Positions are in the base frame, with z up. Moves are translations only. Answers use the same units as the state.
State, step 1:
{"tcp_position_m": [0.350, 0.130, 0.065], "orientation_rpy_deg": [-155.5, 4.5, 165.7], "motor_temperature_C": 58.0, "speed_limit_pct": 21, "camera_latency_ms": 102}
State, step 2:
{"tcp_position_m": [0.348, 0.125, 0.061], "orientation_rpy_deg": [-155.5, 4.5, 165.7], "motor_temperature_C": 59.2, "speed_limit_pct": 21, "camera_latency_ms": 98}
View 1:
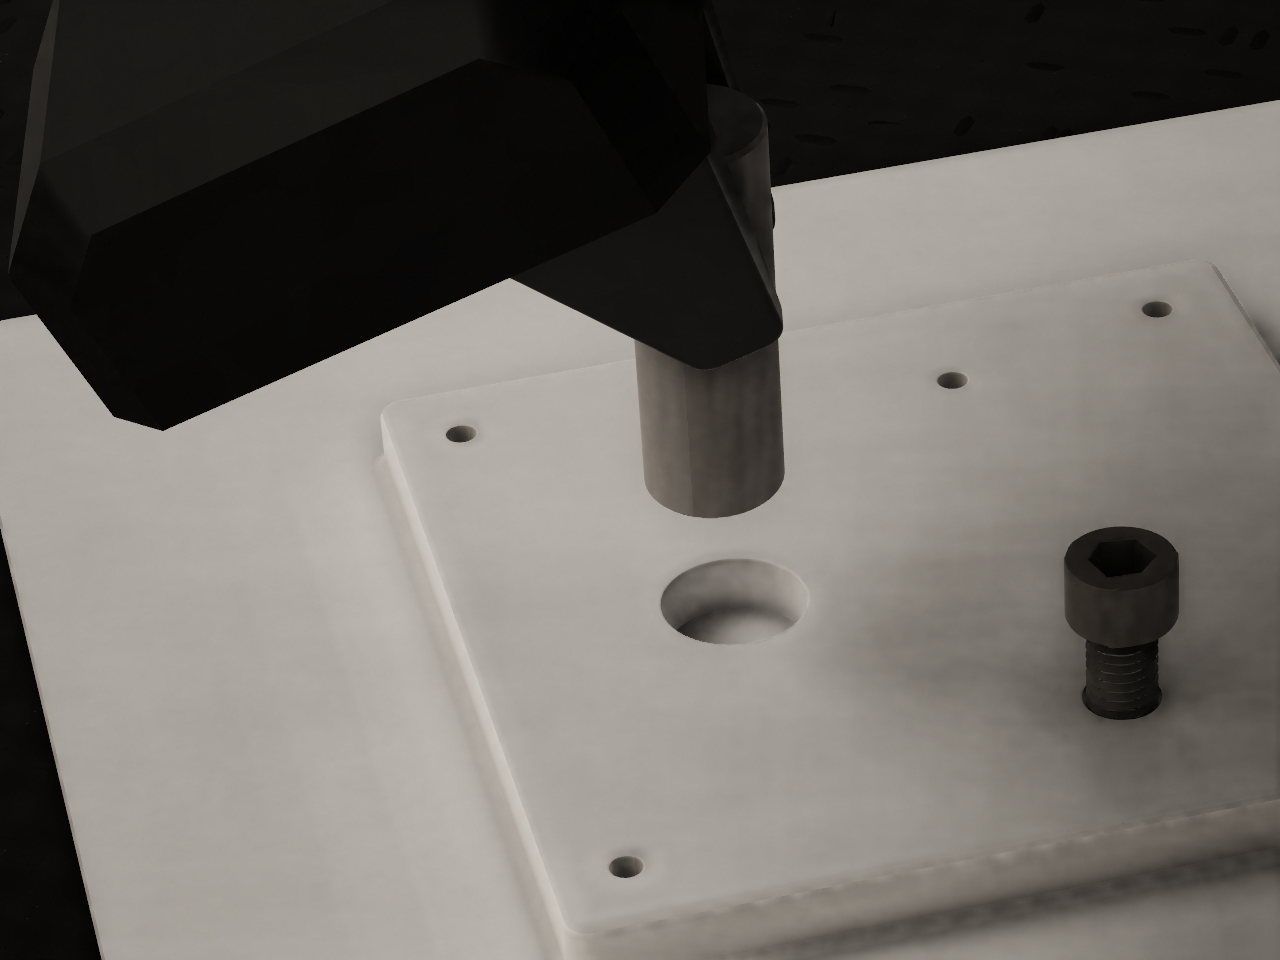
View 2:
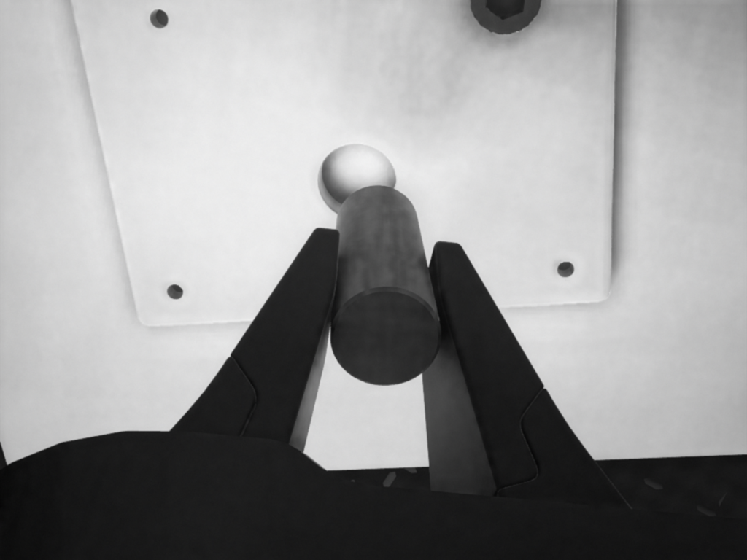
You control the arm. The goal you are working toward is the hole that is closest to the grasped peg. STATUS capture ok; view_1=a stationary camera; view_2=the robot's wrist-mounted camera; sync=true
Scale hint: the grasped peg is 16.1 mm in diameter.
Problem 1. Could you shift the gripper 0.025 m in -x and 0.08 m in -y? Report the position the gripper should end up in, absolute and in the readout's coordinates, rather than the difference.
[0.323, 0.045, 0.061]
